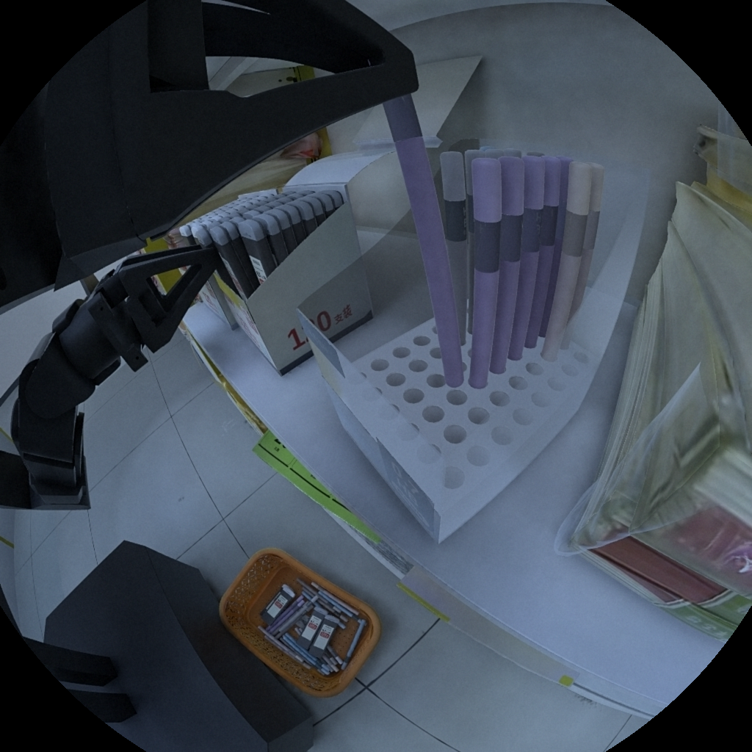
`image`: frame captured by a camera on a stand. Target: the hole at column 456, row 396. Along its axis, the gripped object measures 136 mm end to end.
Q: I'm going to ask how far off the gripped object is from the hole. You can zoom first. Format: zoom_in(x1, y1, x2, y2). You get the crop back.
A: zoom_in(400, 320, 520, 440)
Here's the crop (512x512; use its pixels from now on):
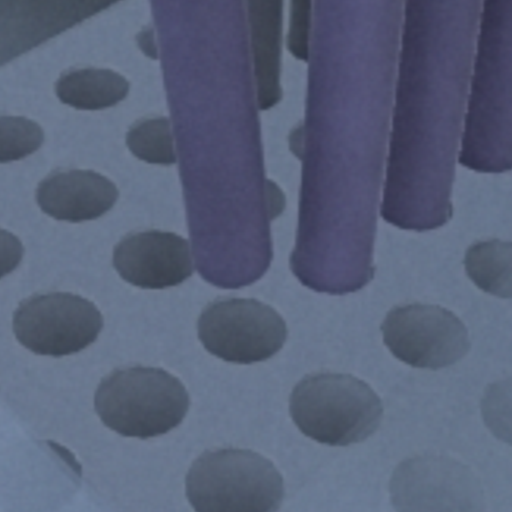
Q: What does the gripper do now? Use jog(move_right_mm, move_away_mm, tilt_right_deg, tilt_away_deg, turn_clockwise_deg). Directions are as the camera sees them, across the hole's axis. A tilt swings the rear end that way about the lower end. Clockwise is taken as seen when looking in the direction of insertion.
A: jog(1.2, -5.6, 6, -3, 0)
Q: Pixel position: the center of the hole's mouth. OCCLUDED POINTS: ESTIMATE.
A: (242, 327)
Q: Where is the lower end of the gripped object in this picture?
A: (233, 265)
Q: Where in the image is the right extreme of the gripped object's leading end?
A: (274, 263)
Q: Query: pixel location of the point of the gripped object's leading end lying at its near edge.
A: (231, 294)
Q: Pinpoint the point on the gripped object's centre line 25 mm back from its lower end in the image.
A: (208, 70)
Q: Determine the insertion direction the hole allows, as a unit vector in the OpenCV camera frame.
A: [0.16, 0.70, 0.70]
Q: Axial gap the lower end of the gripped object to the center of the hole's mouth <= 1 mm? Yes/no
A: No
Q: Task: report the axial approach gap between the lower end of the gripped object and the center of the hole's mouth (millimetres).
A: 3.3 mm
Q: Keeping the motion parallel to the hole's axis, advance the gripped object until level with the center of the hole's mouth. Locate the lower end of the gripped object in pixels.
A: (232, 286)
